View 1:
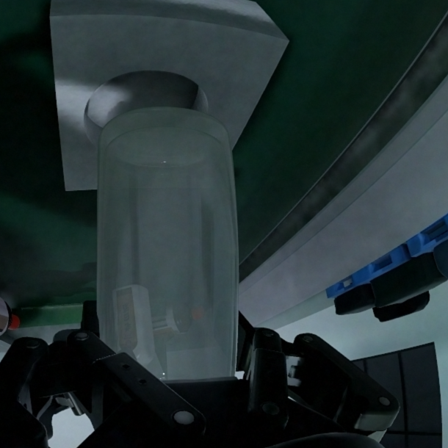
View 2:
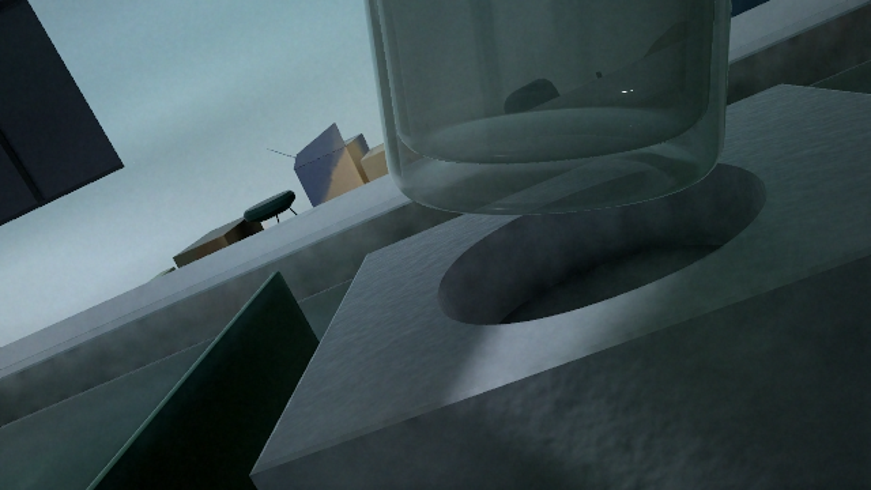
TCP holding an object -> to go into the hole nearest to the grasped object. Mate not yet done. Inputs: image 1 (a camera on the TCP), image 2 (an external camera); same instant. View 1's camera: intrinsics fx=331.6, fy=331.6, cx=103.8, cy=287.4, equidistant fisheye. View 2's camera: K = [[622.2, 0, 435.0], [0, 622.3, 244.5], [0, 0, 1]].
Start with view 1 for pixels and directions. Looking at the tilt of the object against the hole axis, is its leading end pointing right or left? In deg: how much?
9° right

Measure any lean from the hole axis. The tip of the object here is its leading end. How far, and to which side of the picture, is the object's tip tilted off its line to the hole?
9° to the right

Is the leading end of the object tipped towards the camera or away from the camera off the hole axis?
Towards

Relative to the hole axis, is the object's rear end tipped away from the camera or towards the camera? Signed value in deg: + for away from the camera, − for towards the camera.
16

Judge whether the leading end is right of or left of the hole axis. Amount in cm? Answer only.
0.64 cm right

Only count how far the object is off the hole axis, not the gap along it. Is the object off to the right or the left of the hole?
It's off to the right.
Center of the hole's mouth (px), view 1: (146, 119)
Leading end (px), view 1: (163, 136)
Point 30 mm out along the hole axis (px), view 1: (155, 162)
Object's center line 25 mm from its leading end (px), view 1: (165, 182)
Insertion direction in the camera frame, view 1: [-0.08, -0.95, 0.29]
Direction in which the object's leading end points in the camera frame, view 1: [0.00, -1.00, -0.01]
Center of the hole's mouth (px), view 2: (585, 233)
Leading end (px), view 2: (547, 168)
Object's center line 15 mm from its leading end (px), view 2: (543, 95)
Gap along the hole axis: 1.44 cm
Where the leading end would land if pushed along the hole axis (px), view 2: (571, 229)
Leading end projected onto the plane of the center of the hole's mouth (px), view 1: (158, 117)
